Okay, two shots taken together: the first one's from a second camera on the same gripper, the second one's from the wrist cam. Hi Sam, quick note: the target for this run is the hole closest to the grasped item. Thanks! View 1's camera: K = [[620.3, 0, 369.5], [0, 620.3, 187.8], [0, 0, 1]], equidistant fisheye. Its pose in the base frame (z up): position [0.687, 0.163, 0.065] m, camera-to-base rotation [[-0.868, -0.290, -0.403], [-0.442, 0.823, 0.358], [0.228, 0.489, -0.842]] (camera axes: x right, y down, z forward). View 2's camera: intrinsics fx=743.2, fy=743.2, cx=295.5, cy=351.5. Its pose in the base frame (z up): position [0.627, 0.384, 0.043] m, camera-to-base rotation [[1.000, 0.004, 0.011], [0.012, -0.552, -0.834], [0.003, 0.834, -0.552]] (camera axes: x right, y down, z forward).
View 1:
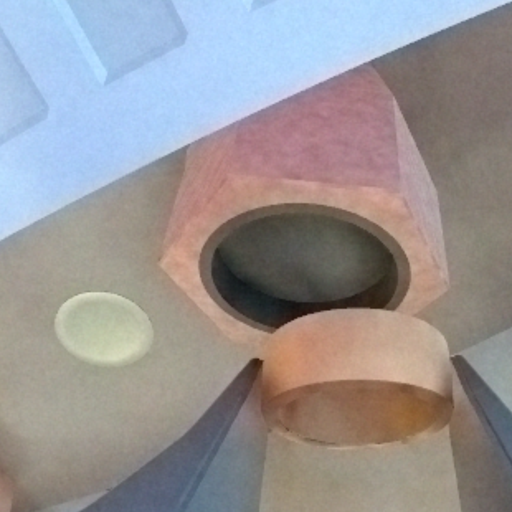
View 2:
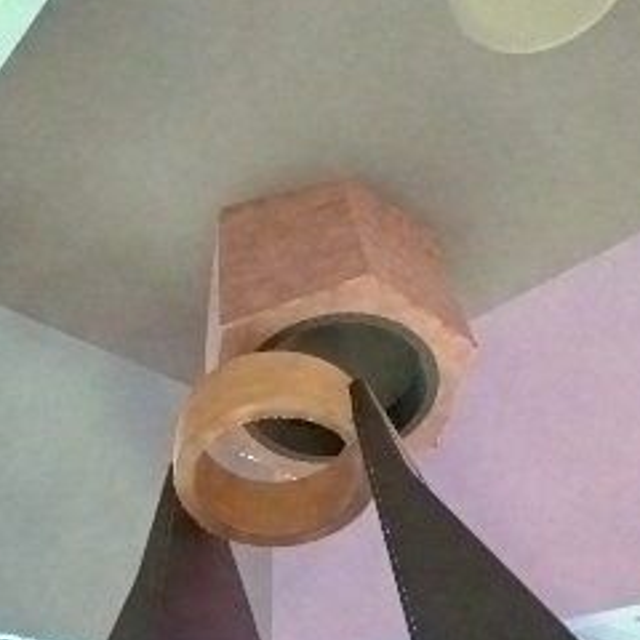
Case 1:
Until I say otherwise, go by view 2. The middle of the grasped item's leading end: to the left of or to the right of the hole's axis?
Left
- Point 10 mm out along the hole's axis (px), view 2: (343, 425)
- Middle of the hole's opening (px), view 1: (304, 279)
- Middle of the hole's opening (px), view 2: (337, 394)
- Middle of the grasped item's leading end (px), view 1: (356, 354)
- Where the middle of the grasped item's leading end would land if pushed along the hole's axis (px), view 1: (356, 308)
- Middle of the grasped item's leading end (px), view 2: (275, 427)
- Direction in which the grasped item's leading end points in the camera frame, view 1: [-0.02, -0.73, 0.68]
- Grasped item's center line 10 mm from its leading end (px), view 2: (276, 460)
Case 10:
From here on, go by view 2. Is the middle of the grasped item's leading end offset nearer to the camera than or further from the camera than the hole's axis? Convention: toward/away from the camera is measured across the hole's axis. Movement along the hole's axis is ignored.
Nearer
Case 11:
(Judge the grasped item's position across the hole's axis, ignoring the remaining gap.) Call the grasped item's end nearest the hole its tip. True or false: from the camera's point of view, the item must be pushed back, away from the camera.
True
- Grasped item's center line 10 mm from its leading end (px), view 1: (357, 395)
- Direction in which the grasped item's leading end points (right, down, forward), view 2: [-0.05, -0.59, 0.81]
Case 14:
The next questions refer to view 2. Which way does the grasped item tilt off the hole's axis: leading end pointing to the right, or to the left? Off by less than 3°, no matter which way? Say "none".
none
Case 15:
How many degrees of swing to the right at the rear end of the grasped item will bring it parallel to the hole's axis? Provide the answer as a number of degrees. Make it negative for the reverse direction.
2.1
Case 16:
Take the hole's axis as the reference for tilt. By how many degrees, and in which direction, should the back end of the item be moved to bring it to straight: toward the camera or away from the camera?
4.3°, away from the camera
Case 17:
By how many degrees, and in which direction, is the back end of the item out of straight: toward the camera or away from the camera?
4.3°, toward the camera
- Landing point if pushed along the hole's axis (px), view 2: (271, 385)
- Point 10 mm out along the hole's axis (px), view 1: (301, 316)
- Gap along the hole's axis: 1.3 cm
